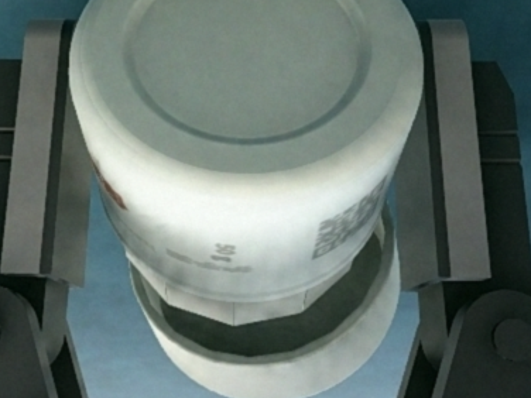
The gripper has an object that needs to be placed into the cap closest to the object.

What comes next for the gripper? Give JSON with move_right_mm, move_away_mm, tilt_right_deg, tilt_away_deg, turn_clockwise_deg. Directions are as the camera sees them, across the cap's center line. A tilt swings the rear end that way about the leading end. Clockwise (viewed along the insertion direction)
{"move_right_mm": 1.2, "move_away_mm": -3.6, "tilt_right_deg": -9, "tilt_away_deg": 7, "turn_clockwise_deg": 0}
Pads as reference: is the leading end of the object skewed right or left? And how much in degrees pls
0°
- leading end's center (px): [240, 205]
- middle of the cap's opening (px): [257, 235]
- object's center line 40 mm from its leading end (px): [244, 78]
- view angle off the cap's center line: 30°
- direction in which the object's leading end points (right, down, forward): [0.01, 0.54, 0.84]
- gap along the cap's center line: 6.4 mm
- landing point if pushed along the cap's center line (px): [246, 222]
